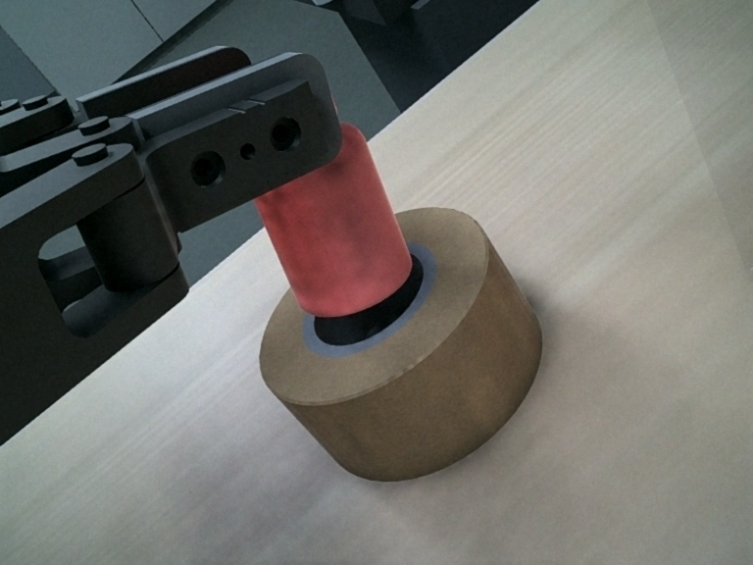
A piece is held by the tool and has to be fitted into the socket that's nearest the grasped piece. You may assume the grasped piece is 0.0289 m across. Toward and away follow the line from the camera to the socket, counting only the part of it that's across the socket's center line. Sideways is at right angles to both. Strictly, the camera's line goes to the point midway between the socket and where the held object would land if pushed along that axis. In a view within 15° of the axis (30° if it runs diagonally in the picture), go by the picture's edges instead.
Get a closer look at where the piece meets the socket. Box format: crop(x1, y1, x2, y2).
crop(200, 150, 460, 410)
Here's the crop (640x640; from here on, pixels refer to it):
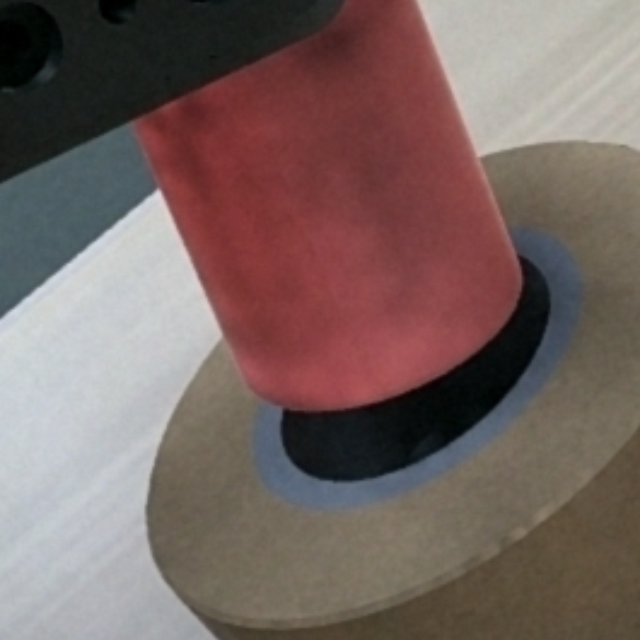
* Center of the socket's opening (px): [412, 361]
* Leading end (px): [382, 326]
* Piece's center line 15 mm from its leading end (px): [328, 194]
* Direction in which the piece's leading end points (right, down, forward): [0.32, 0.82, 0.47]
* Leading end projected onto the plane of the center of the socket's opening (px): [411, 364]

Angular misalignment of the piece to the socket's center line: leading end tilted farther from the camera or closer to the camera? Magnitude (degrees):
3 deg closer

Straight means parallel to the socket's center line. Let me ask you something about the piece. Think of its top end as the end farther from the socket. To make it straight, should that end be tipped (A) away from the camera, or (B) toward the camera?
B

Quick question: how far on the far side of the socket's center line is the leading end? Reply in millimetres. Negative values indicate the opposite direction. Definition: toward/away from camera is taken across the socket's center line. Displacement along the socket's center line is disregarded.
-0.4

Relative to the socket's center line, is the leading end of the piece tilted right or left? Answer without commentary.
Left

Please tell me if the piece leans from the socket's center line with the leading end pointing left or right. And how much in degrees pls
13 deg left
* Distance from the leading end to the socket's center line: 0.5 mm
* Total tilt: 14 deg
